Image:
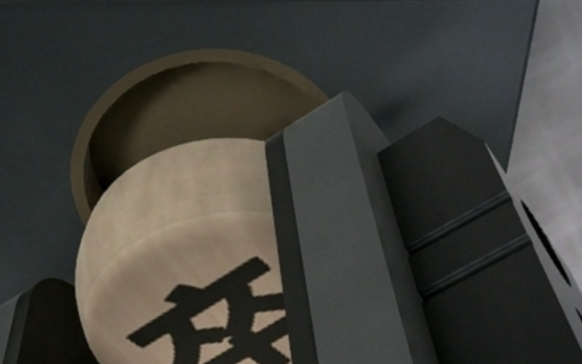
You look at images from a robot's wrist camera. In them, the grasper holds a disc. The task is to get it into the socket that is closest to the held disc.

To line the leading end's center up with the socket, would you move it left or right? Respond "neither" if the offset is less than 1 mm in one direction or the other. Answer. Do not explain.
neither
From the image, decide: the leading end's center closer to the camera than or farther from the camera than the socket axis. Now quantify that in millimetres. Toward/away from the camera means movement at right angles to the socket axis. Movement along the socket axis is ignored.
1 mm closer
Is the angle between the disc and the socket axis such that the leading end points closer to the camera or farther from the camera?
Closer
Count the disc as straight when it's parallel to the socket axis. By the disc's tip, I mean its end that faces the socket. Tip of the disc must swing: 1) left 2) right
2
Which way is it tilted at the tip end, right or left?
left
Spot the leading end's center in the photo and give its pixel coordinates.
(219, 235)
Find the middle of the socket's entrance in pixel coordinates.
(214, 181)
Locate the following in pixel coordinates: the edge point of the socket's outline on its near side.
(208, 61)
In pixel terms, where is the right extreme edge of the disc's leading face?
(350, 223)
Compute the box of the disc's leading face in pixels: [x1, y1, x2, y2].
[84, 130, 350, 322]
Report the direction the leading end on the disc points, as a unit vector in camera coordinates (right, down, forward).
[-0.13, -0.69, 0.71]
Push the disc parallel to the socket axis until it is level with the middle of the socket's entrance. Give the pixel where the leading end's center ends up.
(216, 173)
